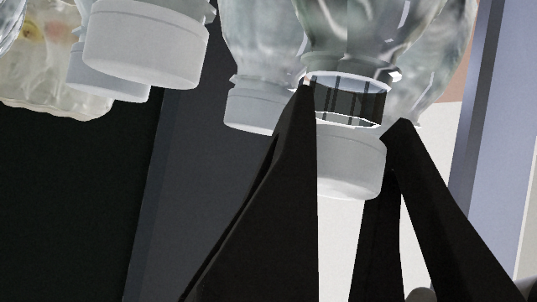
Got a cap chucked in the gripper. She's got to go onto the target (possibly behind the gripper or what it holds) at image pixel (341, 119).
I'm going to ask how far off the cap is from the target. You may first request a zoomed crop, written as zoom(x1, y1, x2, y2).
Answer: zoom(230, 70, 400, 240)
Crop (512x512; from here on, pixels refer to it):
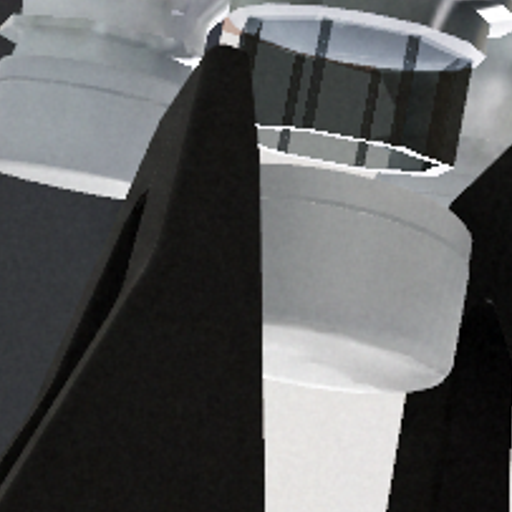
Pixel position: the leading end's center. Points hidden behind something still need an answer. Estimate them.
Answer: x=323, y=215
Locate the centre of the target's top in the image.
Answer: x=334, y=150
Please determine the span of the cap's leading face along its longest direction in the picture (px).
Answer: 298 px
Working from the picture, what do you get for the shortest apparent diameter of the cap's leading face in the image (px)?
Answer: 89 px
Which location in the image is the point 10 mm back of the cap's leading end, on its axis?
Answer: x=305, y=314
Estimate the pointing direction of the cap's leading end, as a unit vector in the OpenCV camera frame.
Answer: [0.20, -0.94, 0.26]
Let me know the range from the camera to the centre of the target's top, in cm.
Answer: 16.3 cm
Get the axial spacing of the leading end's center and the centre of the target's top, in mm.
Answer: 7 mm
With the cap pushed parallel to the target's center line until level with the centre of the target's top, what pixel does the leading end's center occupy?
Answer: x=335, y=148
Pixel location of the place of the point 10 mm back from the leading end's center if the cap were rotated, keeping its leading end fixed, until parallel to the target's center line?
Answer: x=304, y=317
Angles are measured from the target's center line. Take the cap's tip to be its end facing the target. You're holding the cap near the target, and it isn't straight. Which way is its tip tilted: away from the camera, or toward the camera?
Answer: away
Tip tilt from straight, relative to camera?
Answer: 12° away from the camera.
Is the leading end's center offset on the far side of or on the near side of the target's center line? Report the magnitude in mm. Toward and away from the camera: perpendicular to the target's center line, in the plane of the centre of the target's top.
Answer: near side, 2 mm
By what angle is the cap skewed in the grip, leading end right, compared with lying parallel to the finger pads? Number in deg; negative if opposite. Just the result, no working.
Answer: -1
